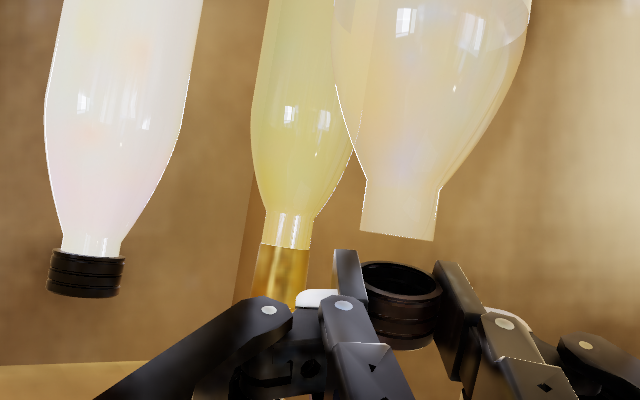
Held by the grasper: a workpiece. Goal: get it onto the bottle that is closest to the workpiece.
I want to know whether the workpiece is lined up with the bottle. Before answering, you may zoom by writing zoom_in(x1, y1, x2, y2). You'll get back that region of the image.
zoom_in(330, 200, 500, 370)
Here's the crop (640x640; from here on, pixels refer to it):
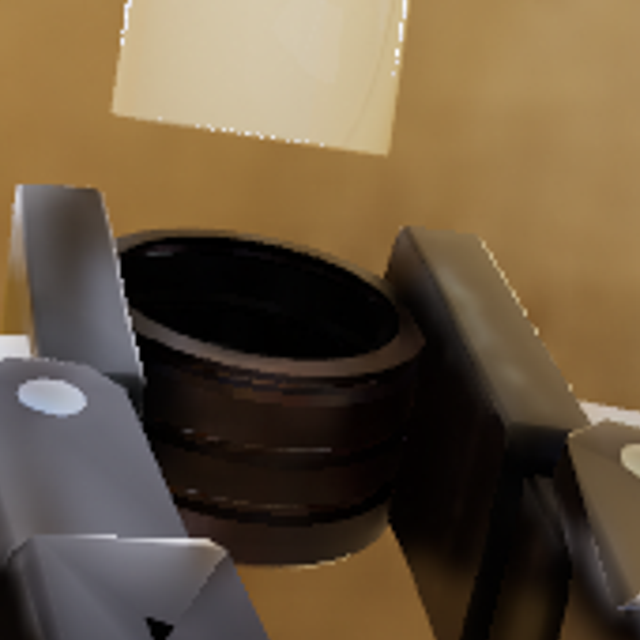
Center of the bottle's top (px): [247, 134]
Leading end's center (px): [253, 293]
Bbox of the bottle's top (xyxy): [113, 113, 387, 155]
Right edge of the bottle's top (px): [389, 156]
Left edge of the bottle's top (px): [109, 113]
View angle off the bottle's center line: 89 deg
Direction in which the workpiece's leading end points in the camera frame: [0.12, -0.96, -0.26]
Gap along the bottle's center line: 14 mm
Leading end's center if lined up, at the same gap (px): [226, 283]
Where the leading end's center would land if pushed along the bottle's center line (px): [276, 137]
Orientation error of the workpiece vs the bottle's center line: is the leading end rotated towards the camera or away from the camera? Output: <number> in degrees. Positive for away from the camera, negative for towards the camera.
-19
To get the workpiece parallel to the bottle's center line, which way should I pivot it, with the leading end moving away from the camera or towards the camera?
Away
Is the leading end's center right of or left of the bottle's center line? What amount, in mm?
2 mm right
